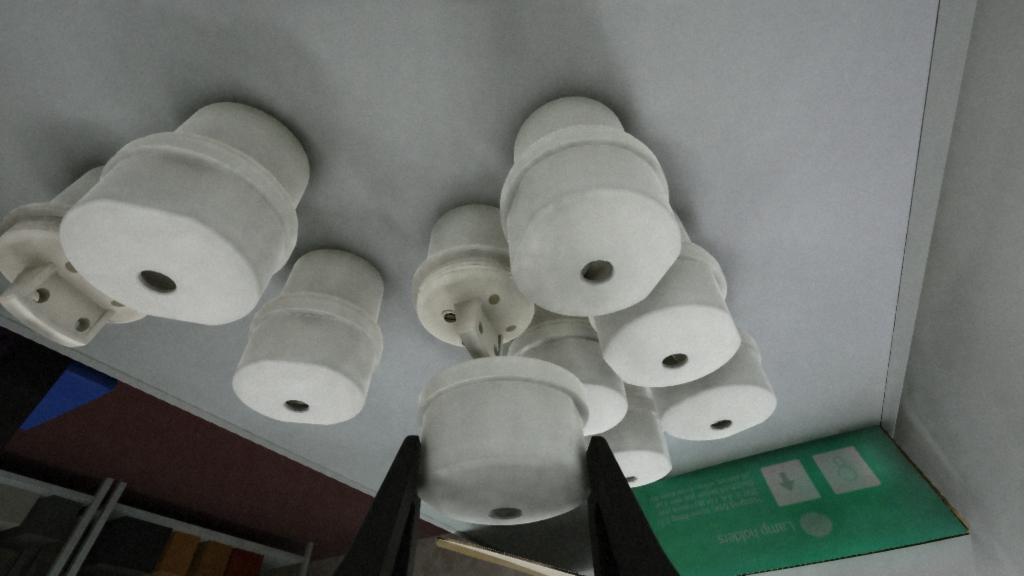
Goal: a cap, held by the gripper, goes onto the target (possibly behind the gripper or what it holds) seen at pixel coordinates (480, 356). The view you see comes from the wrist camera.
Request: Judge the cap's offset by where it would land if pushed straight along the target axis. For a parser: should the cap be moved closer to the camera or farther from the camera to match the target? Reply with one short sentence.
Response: It should be moved farther from the camera.
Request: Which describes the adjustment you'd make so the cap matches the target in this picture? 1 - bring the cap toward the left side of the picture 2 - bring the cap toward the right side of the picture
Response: 1
